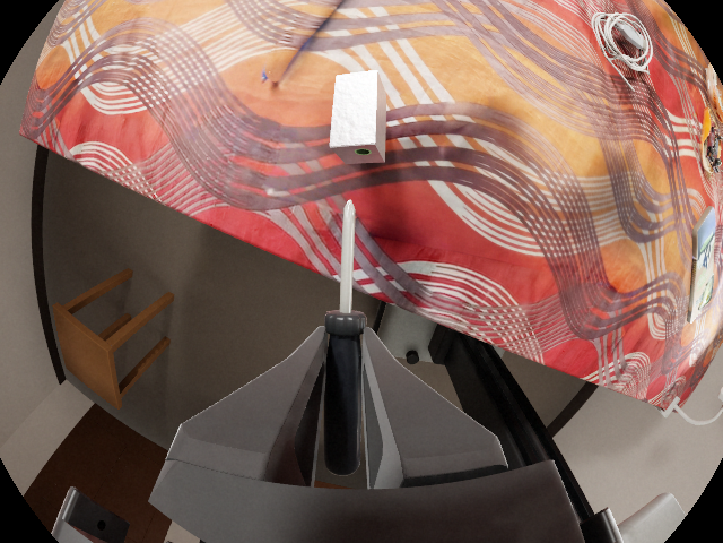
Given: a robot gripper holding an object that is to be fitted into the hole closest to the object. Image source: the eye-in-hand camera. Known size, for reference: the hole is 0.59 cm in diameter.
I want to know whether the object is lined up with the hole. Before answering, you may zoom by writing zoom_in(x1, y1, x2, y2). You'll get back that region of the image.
zoom_in(260, 90, 450, 280)
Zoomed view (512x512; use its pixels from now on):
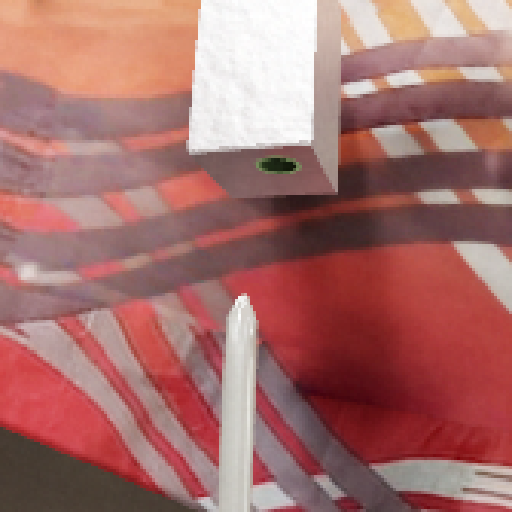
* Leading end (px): [243, 295]
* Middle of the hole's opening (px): [278, 165]
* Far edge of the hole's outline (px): [277, 172]
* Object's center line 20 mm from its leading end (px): [237, 429]
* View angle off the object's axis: 78°
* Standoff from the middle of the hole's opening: 22.7 mm
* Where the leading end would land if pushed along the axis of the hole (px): [250, 155]

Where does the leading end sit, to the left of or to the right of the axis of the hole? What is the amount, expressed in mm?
4.3 mm left

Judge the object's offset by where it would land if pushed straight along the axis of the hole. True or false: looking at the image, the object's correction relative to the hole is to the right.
True

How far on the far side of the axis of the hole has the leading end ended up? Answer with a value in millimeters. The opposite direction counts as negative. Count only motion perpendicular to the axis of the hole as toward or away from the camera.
-3.7

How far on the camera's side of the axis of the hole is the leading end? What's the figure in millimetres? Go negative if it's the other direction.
3.7
